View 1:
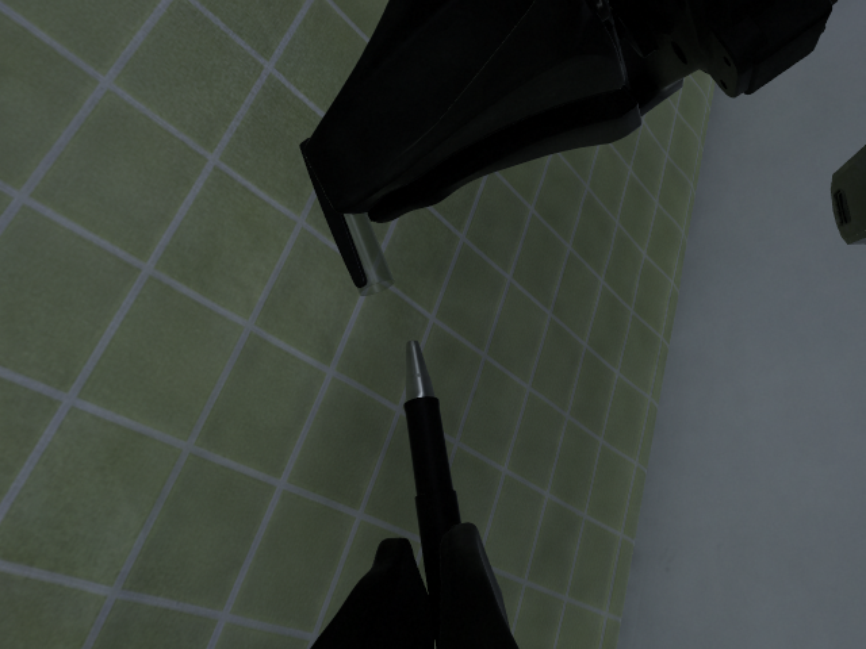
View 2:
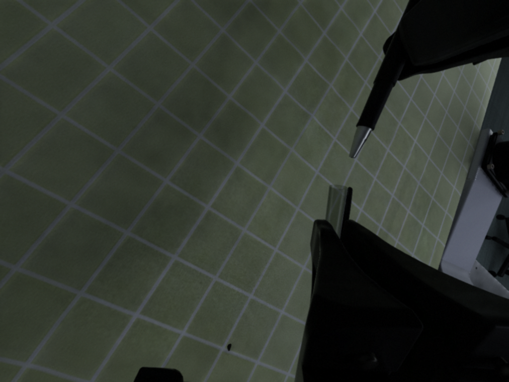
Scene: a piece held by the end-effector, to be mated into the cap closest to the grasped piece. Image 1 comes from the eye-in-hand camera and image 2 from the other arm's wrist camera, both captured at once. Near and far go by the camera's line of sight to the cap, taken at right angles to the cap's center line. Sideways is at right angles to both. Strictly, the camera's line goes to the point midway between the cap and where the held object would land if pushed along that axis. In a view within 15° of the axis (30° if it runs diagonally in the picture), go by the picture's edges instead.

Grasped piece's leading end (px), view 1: (412, 342)
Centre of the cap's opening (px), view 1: (377, 288)
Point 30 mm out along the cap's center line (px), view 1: (420, 396)
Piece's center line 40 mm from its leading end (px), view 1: (437, 509)
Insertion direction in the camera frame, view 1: [-0.37, -0.91, 0.16]
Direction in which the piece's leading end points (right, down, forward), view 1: [-0.15, -0.91, 0.39]
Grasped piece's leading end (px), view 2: (351, 157)
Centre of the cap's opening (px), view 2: (338, 186)
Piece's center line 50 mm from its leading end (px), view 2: (396, 55)
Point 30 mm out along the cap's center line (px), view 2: (346, 131)
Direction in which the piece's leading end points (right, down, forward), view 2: [-0.32, 0.93, 0.19]
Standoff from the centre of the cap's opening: 17.2 mm
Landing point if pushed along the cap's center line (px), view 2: (346, 189)
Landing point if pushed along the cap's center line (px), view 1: (386, 279)
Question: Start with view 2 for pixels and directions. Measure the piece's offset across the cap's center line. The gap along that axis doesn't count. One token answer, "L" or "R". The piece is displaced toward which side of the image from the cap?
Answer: R
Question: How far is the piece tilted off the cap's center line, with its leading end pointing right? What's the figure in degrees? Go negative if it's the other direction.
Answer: -14
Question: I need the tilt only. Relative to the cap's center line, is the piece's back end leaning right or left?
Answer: Right
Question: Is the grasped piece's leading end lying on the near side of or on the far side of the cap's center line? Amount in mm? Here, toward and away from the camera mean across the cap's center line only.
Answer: Near side, 3.3 mm
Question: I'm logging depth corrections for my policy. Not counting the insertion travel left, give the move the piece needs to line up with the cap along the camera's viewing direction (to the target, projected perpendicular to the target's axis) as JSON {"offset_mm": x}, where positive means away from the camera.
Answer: {"offset_mm": 3.3}
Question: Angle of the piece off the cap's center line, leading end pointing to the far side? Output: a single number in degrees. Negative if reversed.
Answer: -12
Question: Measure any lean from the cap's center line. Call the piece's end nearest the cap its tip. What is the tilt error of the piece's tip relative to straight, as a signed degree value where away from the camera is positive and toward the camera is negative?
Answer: -12°
